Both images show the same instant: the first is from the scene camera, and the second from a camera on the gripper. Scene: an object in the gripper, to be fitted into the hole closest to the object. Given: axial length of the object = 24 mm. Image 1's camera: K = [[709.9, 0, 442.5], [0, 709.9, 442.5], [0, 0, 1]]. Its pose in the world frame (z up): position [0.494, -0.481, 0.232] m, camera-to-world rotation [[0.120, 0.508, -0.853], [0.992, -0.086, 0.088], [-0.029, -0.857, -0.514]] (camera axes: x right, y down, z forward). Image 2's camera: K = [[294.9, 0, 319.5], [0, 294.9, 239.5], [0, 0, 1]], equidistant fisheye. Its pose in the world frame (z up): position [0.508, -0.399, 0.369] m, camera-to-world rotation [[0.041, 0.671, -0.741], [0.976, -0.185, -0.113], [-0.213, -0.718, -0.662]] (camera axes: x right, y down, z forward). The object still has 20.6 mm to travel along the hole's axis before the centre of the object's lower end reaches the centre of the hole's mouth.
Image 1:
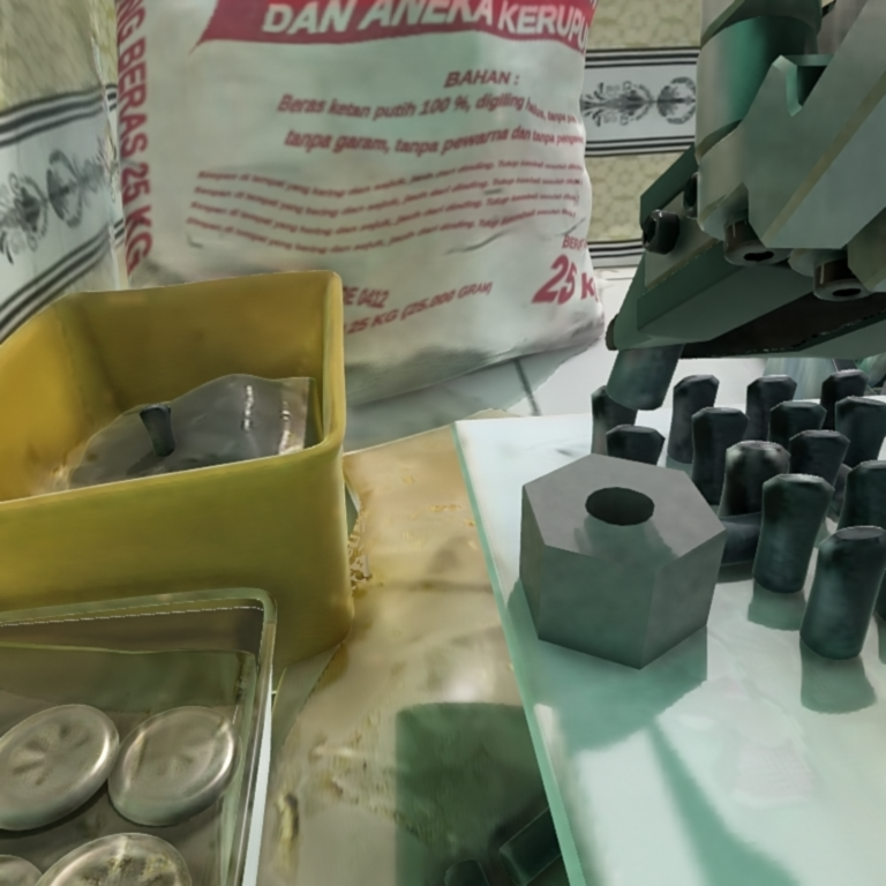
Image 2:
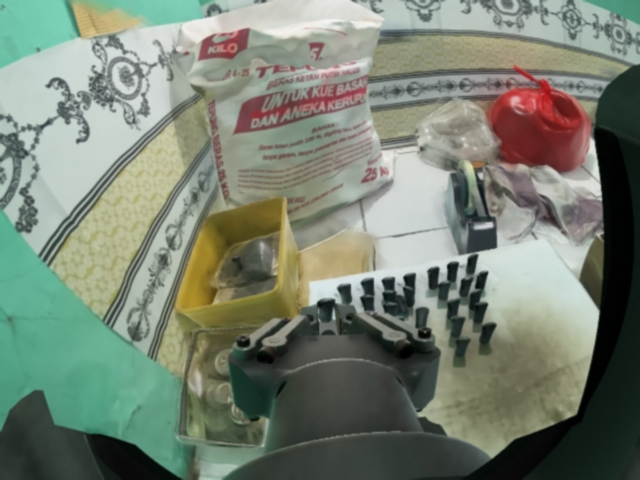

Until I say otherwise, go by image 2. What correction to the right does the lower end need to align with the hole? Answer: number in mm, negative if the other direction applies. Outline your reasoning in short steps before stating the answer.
Lower end at [325, 317], hole at [327, 336]
Gap along the axis ≈ 20.6 mm
Pushed straight in, it lands at [330, 329]
Its miss has a component of 5.0 px to the right
Scale that way ≈ 1.16 px/mm
Offset = 5.0 / 1.16 = 4.3 mm
=> -4.3
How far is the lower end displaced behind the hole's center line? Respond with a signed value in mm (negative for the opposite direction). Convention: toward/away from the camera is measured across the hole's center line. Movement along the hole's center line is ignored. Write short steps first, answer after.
Image 2: lower end at [325, 317], hole at [327, 336]
Image 1: lower end at [632, 398], hole at [619, 505]
Let g be the gap along the axis, d the offset away from image 2's camera, and s the offset to the right in image 2
s ≈ 4.3 mm
In image 2 it looks 15.0 mm out along the axis: 0.51 g + 0.86 d - 0.01 s = 15.0
In image 1 it looks 20.8 mm out along the axis: 0.82 g + 0.45 d + 0.36 s = 20.8
Solving: g = 20.6 mm, d = 5.3 mm
=> 5.3
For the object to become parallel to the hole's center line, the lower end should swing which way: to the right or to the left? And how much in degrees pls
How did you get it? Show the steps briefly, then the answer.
Lower end at [325, 317]
20 mm back along its center line: [326, 303]
If it were straight, that would be at [320, 303]
The difference has a component of 5.4 px to the right
At about 1.31 px/mm, that's 5.4 / 1.31 = 4.1 mm
Its rear end leans asin(4.1 / 20) = 12° that way, so its lower end points to the left
=> right, 12°
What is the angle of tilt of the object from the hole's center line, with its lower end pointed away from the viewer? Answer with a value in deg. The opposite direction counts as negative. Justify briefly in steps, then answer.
Lower end at [325, 317]
20 mm back along its center line: [326, 303]
If it were straight, that would be at [320, 303]
The difference has a component of 1.4 px toward the viewer
At about 1.05 px/mm, that's 1.4 / 1.05 = 1.3 mm
Its rear end leans asin(1.3 / 20) = 4° that way, so its lower end points away from the viewer
=> 4
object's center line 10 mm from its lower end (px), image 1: [649, 351]
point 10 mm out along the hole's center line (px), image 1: [624, 463]
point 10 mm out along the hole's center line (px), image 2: [325, 330]
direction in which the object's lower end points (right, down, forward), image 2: [0.00, 0.74, 0.68]
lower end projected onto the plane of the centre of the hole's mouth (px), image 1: [622, 486]
